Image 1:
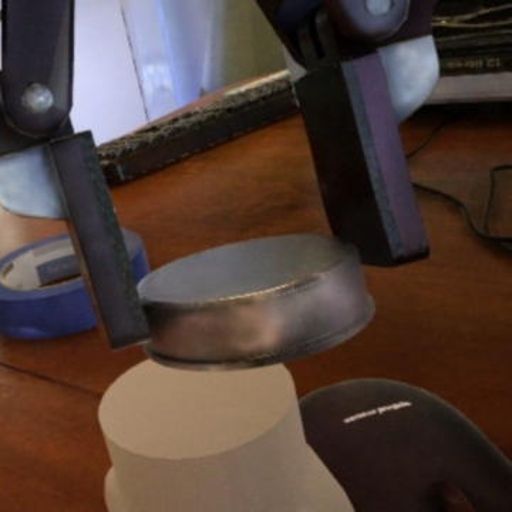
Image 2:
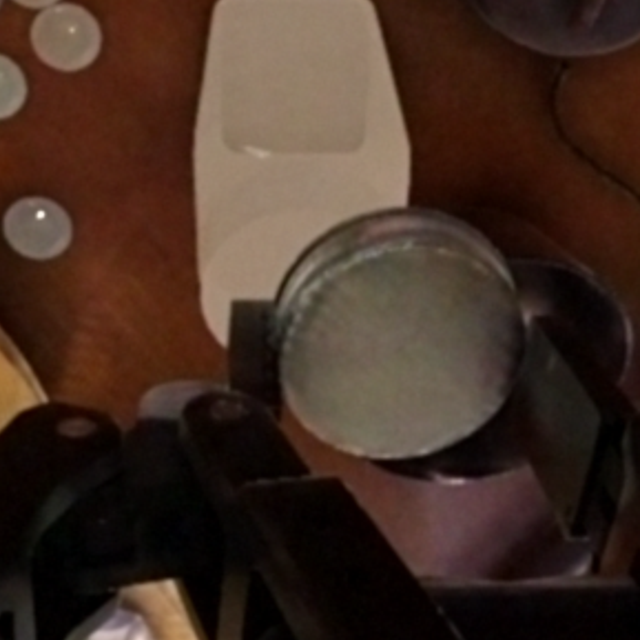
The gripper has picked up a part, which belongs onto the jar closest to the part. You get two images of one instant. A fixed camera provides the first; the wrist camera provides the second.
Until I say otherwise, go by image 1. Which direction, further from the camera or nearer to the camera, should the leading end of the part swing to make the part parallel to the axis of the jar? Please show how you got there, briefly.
If it were straight, the part would be seen about 62° from end-on
It's seen about 71° from end-on
Its tail end leans 71 - 62 = 9° further from the camera, so its leading end points nearer to the camera
Final answer: further
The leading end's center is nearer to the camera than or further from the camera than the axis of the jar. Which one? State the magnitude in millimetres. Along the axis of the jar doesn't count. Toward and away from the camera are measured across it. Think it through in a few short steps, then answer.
Image 1: leading end at (254, 324), jar at (192, 394)
Image 2: leading end at (393, 322), jar at (303, 297)
Let g be the gap along the axis, d the offset away from image 1's camera, and s the offset to the right in image 1
s ≈ 14.2 mm
In image 1 it looks 10.5 mm out along the axis: 0.84 g + 0.53 d - 0.03 s = 10.5
In image 2 it looks 5.0 mm out along the axis: 0.63 g - 0.72 d + 0.29 s = 5.0
Solving: g = 8.9 mm, d = 6.5 mm
Final answer: further, 6.5 mm
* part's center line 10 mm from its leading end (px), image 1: (242, 275)
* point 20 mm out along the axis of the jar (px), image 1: (170, 303)
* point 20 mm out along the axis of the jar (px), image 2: (306, 373)
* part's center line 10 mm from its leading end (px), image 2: (402, 353)
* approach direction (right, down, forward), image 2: [0.05, -0.63, 0.78]
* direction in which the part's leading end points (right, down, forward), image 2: [0.02, -0.49, 0.87]
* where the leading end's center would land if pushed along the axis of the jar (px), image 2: (389, 290)
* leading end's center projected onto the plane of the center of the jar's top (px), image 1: (262, 364)
